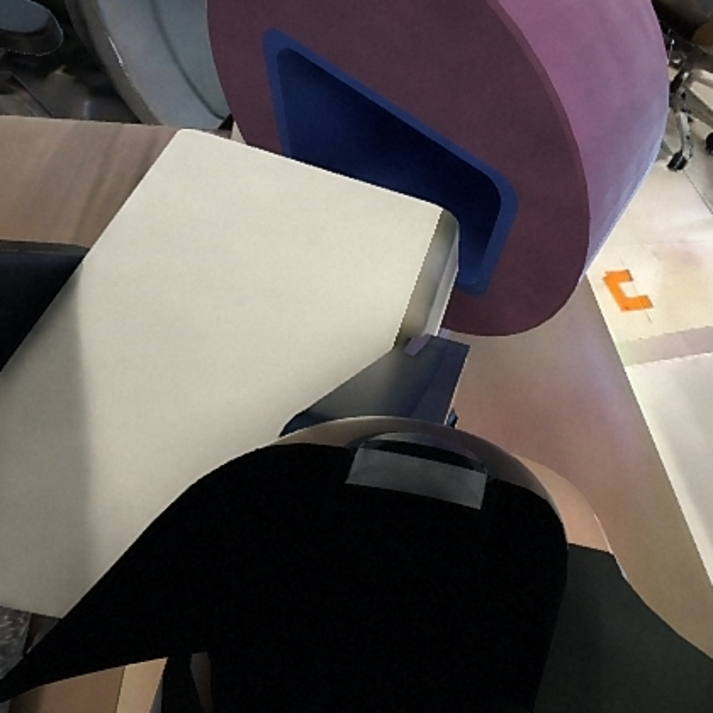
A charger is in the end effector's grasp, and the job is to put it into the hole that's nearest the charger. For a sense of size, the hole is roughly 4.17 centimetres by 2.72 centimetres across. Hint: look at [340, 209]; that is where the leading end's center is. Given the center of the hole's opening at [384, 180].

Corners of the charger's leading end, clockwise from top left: [164, 118], [462, 205], [459, 271], [248, 212]
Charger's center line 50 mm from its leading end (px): [144, 606]
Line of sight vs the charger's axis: 67 degrees
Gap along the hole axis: 9.4 mm
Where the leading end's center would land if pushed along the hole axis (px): [383, 181]

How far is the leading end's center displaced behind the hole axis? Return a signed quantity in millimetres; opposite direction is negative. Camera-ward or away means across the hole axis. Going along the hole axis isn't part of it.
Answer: 0.4

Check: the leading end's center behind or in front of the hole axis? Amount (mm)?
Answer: Behind, 0.4 mm

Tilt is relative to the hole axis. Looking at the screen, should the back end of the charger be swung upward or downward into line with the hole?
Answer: upward

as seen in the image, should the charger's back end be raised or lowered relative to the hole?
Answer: it should be raised.

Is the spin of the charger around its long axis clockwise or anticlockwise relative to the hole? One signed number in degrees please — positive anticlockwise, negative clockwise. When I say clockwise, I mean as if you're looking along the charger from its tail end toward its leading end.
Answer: 1
